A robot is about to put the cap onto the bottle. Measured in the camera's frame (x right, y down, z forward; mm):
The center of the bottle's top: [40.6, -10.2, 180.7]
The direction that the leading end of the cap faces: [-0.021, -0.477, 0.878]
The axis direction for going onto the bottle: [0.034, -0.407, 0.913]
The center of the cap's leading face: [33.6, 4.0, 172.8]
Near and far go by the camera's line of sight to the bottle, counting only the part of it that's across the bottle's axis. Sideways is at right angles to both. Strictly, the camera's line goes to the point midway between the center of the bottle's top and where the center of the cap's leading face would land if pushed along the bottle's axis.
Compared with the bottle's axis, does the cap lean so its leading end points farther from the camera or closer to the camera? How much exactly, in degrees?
Closer, 5°
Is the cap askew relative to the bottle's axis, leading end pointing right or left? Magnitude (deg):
Left, 1°
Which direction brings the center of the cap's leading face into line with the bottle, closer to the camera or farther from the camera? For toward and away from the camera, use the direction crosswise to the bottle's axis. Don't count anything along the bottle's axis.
Closer
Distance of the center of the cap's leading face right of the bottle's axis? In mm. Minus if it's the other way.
-10.1
